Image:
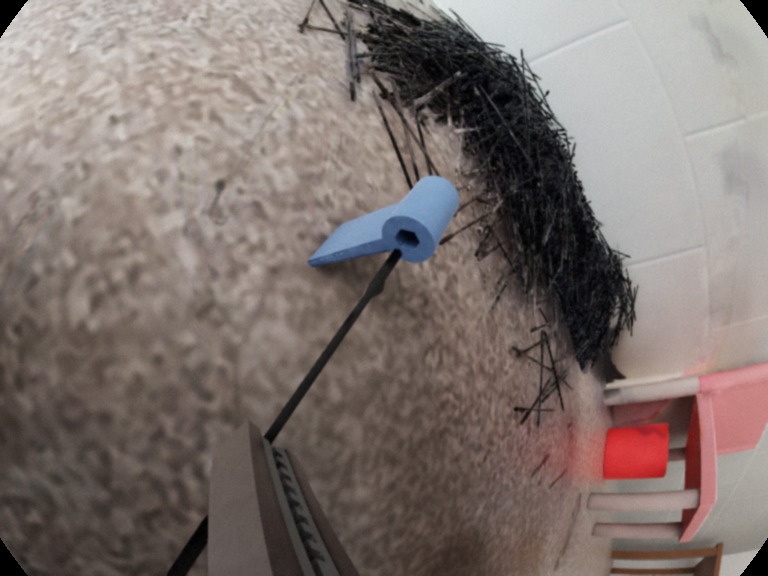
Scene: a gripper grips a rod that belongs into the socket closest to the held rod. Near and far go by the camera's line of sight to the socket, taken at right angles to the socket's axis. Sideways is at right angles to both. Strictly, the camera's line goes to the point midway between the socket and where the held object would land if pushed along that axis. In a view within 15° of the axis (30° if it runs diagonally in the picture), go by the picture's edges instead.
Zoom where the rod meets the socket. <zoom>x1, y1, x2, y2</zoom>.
<zoom>350, 200, 450, 300</zoom>
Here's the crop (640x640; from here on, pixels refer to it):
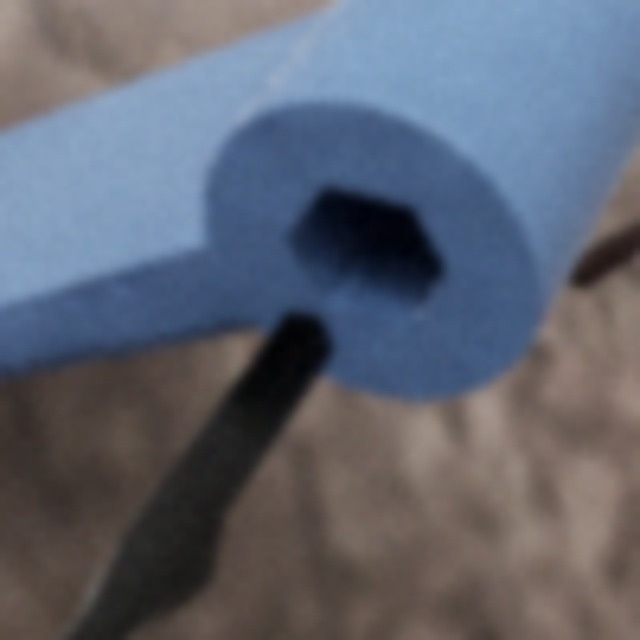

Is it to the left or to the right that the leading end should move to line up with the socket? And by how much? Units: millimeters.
0.2 mm right

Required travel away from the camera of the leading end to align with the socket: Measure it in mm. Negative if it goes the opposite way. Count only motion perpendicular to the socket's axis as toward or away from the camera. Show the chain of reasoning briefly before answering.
Leading end at (314, 329), socket at (367, 257)
Gap along the axis ≈ 2.5 mm
Pushed straight in, it lands at (331, 302)
Its miss has a component of 57.2 px further from the camera
Scale that way ≈ 12.84 px/mm
Offset = 57.2 / 12.84 = 4.5 mm
So: -4.5

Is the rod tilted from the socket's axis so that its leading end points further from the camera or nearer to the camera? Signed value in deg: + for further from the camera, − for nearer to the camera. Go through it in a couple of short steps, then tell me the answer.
If it were straight, the rod would be seen about 46° from end-on
It's seen about 42° from end-on
Its back end leans 46 - 42 = 4° nearer to the camera, so its leading end points further from the camera
So: 4
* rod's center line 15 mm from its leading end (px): (198, 492)
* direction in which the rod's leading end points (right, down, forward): [0.42, -0.63, 0.65]
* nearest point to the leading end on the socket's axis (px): (349, 284)
